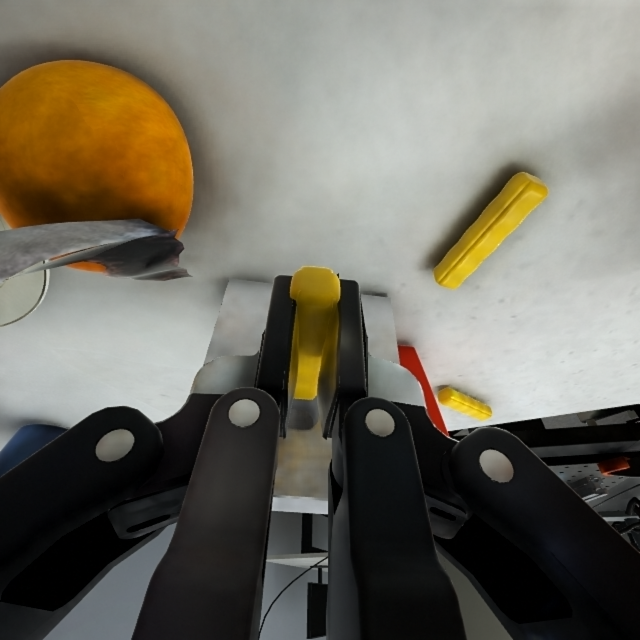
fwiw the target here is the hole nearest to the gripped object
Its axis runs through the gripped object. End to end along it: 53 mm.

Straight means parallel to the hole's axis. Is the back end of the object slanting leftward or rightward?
It slants leftward.
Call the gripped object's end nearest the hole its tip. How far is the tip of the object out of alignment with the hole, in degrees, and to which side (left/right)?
2 degrees, right
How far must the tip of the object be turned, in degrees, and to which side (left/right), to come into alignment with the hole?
2 degrees, left
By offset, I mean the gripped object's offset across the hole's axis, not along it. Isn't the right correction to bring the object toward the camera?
Yes
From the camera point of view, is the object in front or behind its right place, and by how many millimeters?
Behind, 5.6 mm
